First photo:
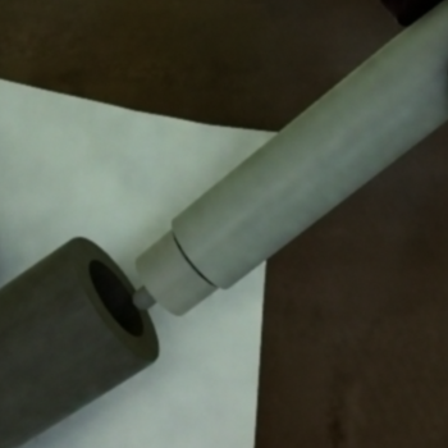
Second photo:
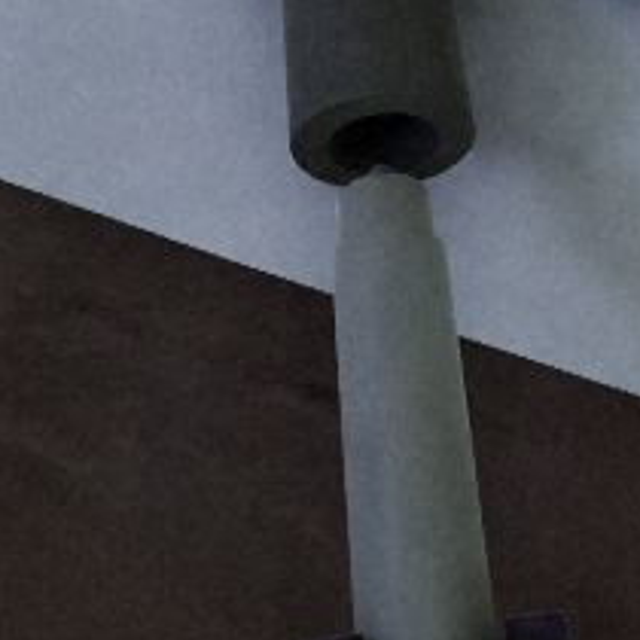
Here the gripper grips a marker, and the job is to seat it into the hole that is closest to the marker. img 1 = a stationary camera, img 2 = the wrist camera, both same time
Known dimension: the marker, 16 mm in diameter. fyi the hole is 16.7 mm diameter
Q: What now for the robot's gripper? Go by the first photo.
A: Tilt the marker's tail end 5° down in the image and 6° away from the camera, pivoting on its leading end. Move the marker 3 mm up in the image and 2 mm toward the camera. Then push it straight in.
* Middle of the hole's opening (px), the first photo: (116,297)
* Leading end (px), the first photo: (135,305)
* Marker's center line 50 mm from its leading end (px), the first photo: (354,132)
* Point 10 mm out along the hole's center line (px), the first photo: (160,268)
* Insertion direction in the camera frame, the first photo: [-0.81, 0.55, 0.21]
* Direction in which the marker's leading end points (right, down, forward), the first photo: [-0.74, 0.60, 0.31]
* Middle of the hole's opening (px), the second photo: (384,144)
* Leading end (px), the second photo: (380,166)
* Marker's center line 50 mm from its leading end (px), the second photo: (411,498)
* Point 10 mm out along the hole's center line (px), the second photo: (390,204)
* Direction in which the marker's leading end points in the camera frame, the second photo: [-0.10, -0.74, 0.67]
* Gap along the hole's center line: 2 mm
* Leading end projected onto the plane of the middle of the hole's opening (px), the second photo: (379,157)
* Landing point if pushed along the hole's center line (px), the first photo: (128,309)
